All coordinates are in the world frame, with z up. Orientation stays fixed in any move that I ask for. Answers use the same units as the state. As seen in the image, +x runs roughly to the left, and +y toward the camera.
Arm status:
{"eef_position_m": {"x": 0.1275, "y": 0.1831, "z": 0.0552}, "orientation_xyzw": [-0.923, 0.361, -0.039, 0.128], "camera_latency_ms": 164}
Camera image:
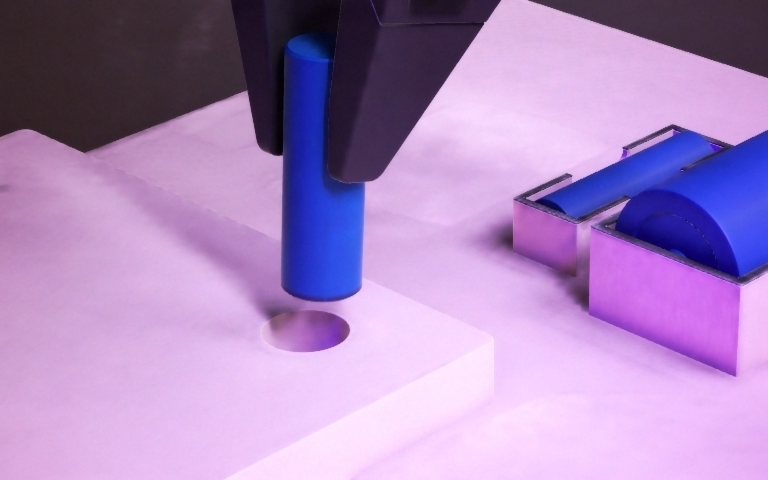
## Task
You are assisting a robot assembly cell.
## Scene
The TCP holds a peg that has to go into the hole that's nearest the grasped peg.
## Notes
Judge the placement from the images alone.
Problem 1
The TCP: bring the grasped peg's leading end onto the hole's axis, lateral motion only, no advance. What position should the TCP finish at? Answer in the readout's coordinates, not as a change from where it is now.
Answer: {"x": 0.1308, "y": 0.1839, "z": 0.0552}
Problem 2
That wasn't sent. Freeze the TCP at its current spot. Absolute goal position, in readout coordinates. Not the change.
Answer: {"x": 0.1275, "y": 0.1831, "z": 0.0552}
